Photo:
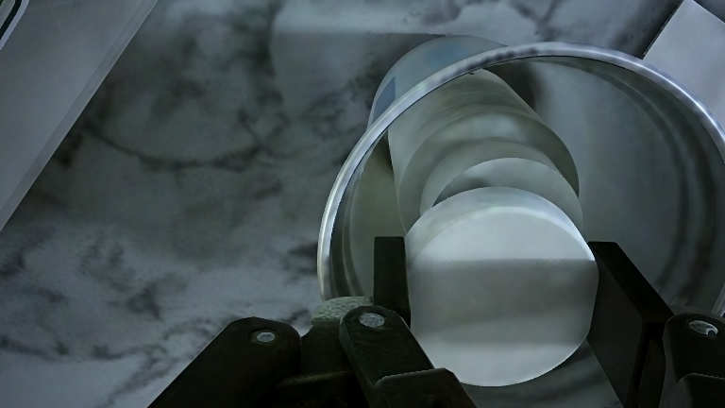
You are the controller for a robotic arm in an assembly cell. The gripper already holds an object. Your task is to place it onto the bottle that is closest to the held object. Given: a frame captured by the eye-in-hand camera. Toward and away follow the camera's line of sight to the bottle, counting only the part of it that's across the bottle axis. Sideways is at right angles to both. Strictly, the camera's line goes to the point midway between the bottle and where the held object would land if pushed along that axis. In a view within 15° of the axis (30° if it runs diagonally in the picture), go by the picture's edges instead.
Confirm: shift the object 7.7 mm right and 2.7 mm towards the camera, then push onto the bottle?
Yes. It's already straight, so go ahead.
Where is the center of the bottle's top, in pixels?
(504, 232)
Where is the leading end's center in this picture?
(489, 276)
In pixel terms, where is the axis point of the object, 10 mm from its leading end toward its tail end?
(496, 296)
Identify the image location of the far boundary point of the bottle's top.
(531, 295)
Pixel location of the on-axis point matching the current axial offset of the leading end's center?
(515, 255)
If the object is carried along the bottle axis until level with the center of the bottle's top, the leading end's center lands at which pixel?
(480, 252)
